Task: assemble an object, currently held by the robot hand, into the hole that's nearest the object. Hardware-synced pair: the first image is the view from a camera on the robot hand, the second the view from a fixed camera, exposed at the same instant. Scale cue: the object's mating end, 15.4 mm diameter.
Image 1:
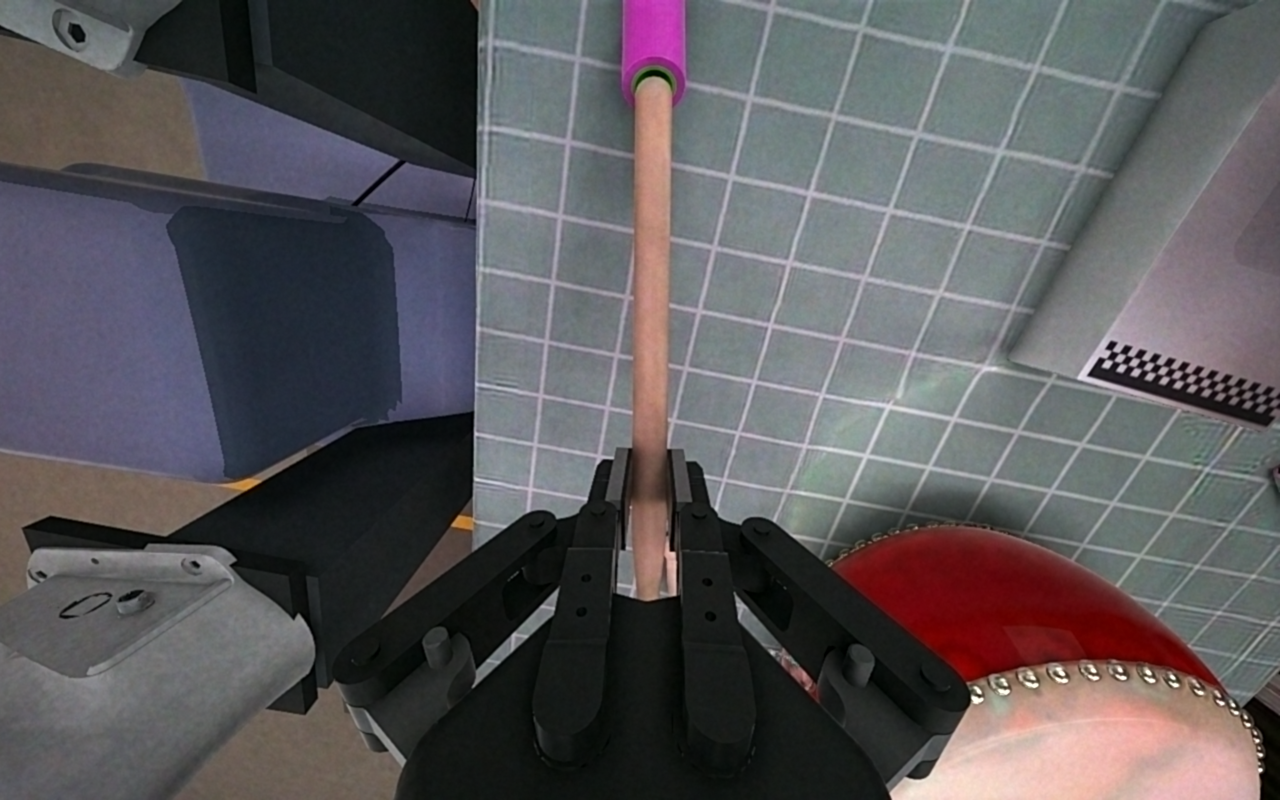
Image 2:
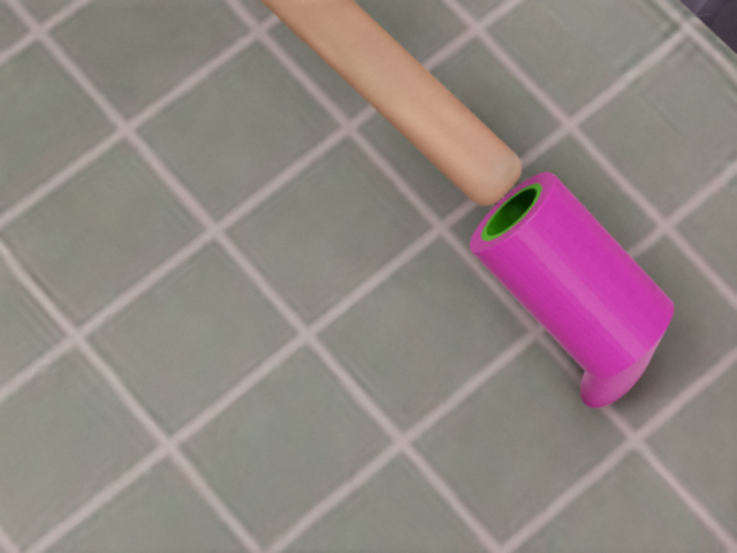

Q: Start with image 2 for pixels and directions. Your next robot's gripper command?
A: Swing the object's rear end 3 deg right and 9 deg closer to the camera, pivoting on its leading end. Shift the object 3 mm left and 7 mm farther from the camera. Then push it straight in.
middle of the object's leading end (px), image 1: (653, 86)
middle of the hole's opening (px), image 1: (653, 87)
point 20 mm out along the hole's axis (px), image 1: (653, 128)
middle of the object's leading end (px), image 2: (506, 189)
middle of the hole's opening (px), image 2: (511, 212)
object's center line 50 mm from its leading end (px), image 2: (354, 46)
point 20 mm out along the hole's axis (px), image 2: (457, 154)
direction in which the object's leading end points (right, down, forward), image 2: [0.73, 0.68, 0.11]
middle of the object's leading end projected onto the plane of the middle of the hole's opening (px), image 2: (526, 209)
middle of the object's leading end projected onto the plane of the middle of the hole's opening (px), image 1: (653, 71)
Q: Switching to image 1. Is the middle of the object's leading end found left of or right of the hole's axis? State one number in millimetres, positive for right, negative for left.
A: 0
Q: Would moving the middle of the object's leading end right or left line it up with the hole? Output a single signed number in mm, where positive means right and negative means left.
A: 0
